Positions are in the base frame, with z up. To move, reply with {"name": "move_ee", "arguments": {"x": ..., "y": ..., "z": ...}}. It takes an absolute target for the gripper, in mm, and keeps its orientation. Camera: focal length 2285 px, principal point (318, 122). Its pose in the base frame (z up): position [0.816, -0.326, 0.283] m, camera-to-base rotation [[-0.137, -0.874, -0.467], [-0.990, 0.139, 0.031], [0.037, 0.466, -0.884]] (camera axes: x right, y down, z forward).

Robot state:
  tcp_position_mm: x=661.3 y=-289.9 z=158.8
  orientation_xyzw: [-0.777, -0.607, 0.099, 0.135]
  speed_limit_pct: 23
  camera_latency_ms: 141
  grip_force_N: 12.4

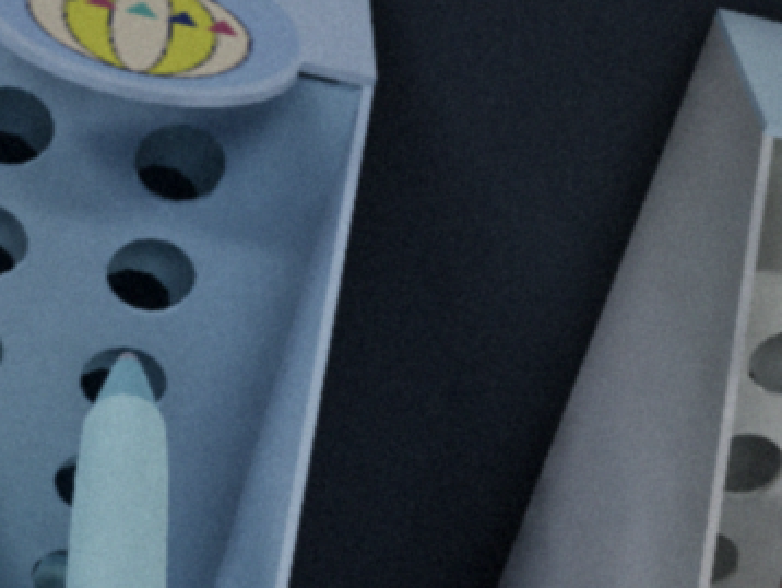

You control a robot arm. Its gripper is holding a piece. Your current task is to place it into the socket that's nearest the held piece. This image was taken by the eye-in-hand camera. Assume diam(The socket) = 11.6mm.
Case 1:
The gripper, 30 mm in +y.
{"name": "move_ee", "arguments": {"x": 661.3, "y": -259.9, "z": 158.8}}
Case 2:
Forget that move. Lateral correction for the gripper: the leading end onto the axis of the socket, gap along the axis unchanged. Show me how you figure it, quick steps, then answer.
Now at x=661.3 y=-289.9 z=158.8
Move by x=-4.3 y=-1.3 z=0.0
x: 661.3 - 4.3 = 657.0
y: -289.9 - 1.3 = -291.2
z: 158.8 + 0.0 = 158.8
=> {"name": "move_ee", "arguments": {"x": 657.0, "y": -291.2, "z": 158.8}}
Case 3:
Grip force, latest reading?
12.4 N
